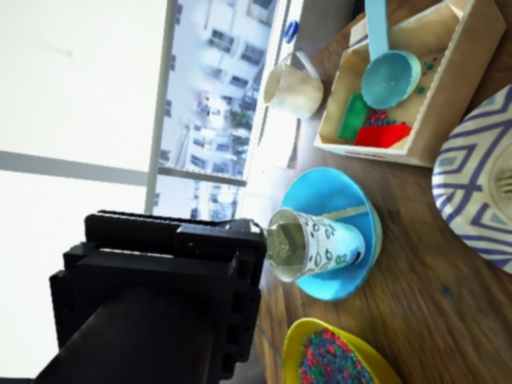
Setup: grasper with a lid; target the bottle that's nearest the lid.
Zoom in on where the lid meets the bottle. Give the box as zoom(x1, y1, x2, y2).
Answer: zoom(220, 190, 320, 290)
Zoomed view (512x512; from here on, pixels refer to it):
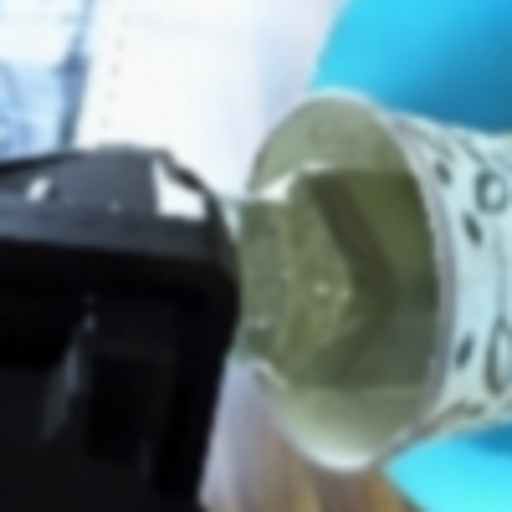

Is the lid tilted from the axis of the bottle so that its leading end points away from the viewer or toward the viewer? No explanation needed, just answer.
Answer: Away

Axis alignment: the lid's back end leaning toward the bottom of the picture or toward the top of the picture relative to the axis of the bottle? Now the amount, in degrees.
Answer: Down, 9 degrees

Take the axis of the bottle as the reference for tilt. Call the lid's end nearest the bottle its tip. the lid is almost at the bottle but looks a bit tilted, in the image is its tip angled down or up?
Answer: its tip is angled up.

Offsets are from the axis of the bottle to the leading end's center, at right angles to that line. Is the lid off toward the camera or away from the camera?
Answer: toward the camera

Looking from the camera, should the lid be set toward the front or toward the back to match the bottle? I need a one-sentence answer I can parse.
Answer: It should be set toward the back.

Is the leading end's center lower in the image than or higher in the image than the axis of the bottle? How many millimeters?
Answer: Higher, 1 mm
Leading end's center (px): [175, 269]
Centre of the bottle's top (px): [210, 276]
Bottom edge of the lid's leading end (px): [189, 383]
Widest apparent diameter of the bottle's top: 176 px
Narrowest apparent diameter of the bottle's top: 78 px
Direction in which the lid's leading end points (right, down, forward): [0.83, 0.01, 0.56]
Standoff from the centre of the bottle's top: 16 mm
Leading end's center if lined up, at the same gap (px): [146, 275]
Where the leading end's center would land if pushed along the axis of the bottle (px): [242, 270]
